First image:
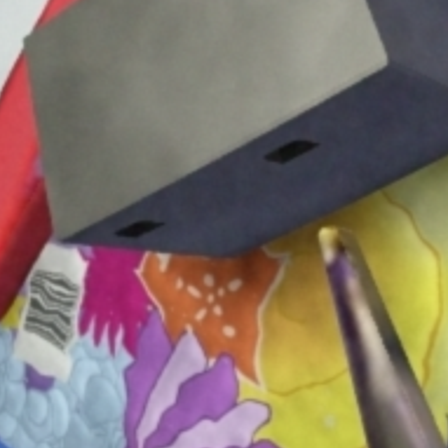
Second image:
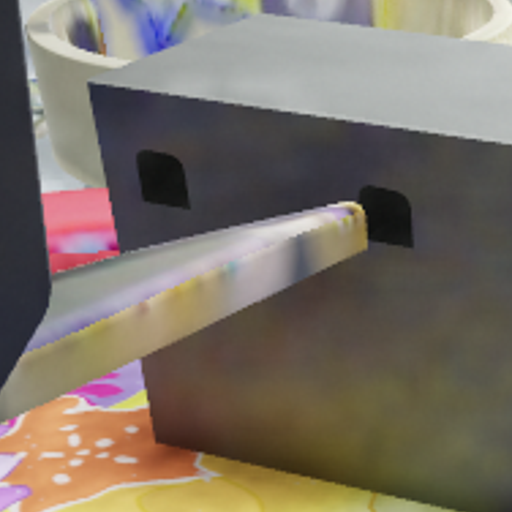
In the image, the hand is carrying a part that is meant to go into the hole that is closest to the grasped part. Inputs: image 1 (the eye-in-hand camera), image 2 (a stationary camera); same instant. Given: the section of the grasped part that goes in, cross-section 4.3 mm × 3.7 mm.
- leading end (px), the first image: [331, 227]
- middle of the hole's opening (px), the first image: [289, 151]
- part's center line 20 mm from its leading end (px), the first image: [394, 408]
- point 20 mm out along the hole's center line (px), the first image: [343, 321]
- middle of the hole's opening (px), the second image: [385, 216]
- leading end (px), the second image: [357, 222]
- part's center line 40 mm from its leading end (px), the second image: [86, 320]
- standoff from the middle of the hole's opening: 11.0 mm
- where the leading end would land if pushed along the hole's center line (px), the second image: [420, 184]
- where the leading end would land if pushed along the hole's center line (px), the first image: [301, 132]
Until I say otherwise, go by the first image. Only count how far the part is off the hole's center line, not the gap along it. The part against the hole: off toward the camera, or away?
toward the camera
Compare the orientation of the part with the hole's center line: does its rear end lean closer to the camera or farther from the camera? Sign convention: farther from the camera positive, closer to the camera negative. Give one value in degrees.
-10.6
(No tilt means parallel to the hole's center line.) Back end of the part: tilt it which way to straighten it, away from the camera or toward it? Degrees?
Away from the camera, 10.6°
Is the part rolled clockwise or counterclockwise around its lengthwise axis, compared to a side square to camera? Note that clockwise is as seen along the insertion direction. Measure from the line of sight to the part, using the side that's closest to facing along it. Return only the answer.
counterclockwise
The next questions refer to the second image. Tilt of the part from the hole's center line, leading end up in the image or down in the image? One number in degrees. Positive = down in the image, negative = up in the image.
4.4
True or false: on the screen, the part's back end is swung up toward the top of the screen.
True
